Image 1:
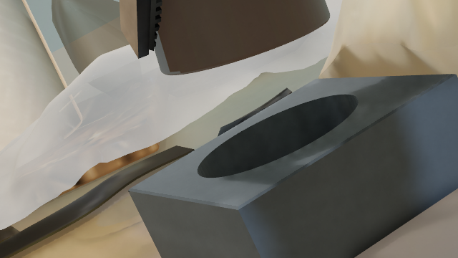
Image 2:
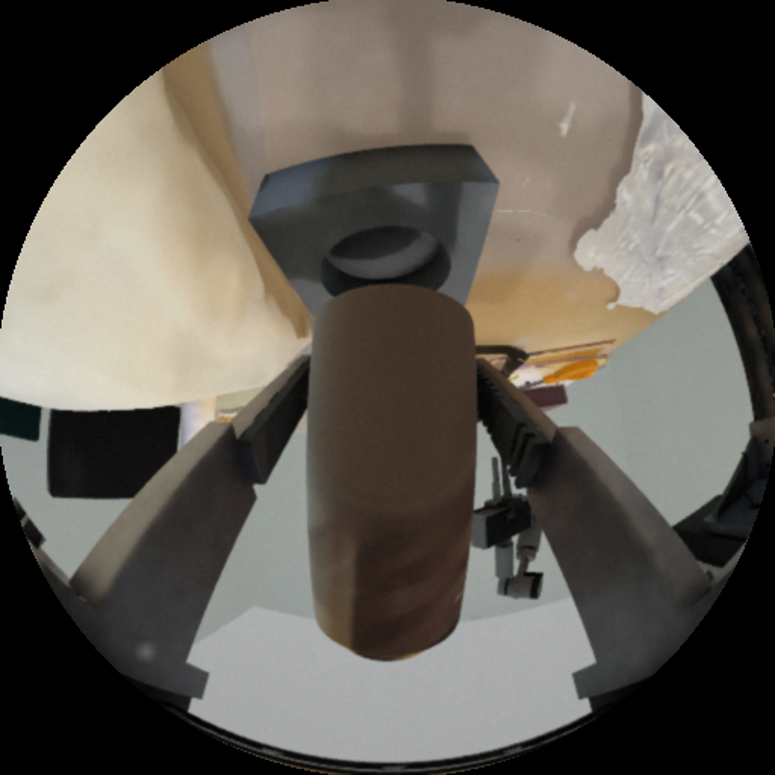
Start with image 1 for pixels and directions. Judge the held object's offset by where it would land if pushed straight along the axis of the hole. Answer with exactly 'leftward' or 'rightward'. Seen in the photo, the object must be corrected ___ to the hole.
leftward

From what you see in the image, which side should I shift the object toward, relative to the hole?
The left

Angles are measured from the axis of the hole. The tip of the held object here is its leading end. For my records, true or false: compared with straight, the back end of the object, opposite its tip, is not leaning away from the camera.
False

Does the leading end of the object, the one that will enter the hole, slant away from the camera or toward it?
toward

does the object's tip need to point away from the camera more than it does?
yes

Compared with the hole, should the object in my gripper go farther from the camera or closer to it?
It should go farther from the camera.

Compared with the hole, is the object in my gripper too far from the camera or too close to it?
It's too close to the camera.

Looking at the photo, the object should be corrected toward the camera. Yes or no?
No

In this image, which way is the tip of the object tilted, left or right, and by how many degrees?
Left, 6 degrees
